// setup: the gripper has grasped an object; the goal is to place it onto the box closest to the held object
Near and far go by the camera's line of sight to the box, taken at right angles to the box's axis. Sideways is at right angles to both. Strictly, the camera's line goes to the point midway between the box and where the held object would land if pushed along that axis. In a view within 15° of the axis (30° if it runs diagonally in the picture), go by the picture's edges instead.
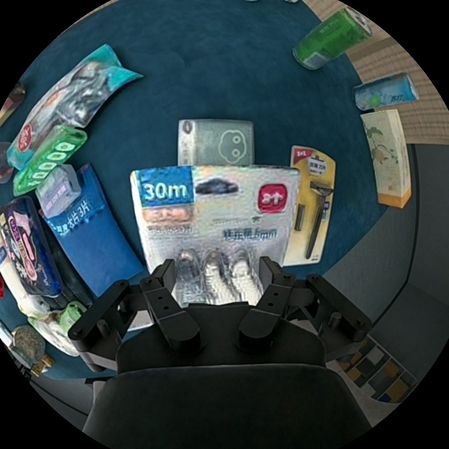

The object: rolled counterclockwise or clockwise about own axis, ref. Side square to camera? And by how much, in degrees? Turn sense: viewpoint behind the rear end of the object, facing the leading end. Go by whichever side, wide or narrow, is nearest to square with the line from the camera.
Clockwise, 1 degree
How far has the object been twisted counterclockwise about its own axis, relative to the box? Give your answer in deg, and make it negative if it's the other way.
1
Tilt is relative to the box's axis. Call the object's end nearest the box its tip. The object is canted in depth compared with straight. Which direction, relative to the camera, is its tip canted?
Toward the camera
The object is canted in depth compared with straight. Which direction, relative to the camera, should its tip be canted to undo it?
Away from the camera
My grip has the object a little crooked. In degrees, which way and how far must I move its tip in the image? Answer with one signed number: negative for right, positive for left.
12°
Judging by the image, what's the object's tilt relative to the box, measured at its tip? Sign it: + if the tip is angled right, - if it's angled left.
12°
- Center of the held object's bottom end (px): (217, 267)
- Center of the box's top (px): (217, 254)
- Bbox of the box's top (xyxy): [176, 117, 254, 341]
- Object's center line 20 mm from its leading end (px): (218, 282)
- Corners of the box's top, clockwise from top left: (176, 117), (254, 121), (245, 333), (193, 341)
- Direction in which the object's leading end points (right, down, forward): [-0.06, -0.39, 0.92]
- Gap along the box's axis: 28.3 mm
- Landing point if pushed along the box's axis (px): (212, 255)
